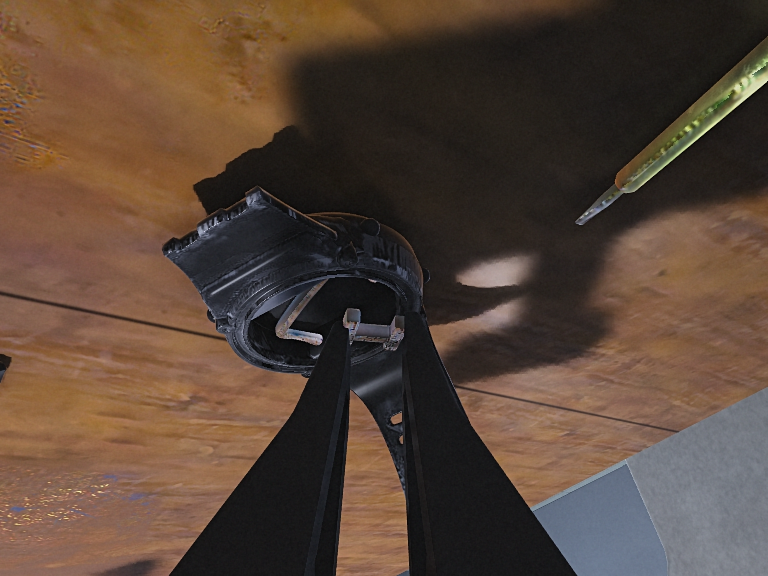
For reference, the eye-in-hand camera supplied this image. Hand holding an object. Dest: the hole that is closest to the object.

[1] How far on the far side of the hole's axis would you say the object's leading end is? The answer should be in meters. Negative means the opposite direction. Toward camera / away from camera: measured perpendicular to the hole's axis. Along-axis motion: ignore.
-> -0.0009

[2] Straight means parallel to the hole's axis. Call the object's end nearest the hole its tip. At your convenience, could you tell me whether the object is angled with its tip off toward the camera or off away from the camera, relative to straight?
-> Toward

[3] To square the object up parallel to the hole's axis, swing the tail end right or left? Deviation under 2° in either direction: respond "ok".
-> right

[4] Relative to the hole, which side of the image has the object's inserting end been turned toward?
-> Right

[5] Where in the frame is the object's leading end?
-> (372, 323)

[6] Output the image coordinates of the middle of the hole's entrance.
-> (327, 324)

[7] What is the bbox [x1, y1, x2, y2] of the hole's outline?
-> [247, 277, 402, 364]

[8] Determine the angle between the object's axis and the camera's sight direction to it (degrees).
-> 64°

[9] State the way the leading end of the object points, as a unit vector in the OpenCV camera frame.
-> [0.01, -0.87, 0.49]

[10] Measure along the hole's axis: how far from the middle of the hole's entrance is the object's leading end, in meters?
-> 0.0031 m

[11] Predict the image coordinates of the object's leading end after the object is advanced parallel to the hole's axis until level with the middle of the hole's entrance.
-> (369, 312)
